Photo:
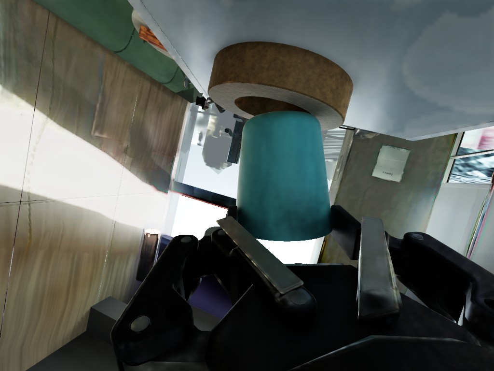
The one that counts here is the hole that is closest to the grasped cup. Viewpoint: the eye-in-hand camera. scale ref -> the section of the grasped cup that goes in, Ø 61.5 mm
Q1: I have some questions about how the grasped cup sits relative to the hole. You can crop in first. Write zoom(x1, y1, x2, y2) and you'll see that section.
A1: zoom(200, 30, 400, 230)
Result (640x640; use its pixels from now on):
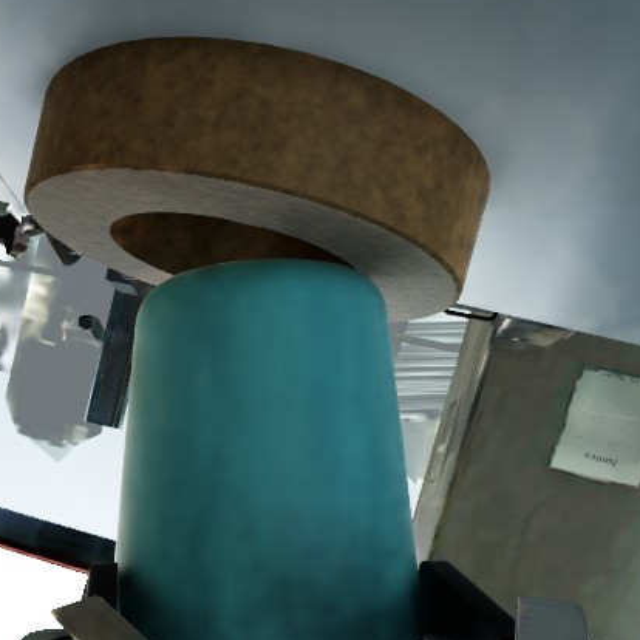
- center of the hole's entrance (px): (234, 263)
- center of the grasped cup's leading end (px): (257, 279)
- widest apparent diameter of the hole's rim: 261 px
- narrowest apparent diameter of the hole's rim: 71 px
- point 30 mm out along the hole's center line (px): (207, 376)
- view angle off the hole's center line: 75 degrees
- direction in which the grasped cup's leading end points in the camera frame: [-0.03, -1.00, -0.09]
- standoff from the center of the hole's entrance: 7 mm
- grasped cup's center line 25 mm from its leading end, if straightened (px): (231, 382)
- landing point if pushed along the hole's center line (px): (264, 251)
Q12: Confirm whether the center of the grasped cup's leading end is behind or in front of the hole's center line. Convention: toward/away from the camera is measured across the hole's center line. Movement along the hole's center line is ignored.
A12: in front
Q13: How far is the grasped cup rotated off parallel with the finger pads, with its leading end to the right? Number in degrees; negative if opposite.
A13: -1
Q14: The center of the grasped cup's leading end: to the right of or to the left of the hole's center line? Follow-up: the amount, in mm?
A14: 6 mm right
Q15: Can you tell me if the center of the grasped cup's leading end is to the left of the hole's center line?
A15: no
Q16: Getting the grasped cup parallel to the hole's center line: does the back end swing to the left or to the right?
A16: left
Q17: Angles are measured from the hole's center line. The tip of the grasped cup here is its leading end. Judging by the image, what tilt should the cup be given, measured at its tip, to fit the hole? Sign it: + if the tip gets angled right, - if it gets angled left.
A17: 15°
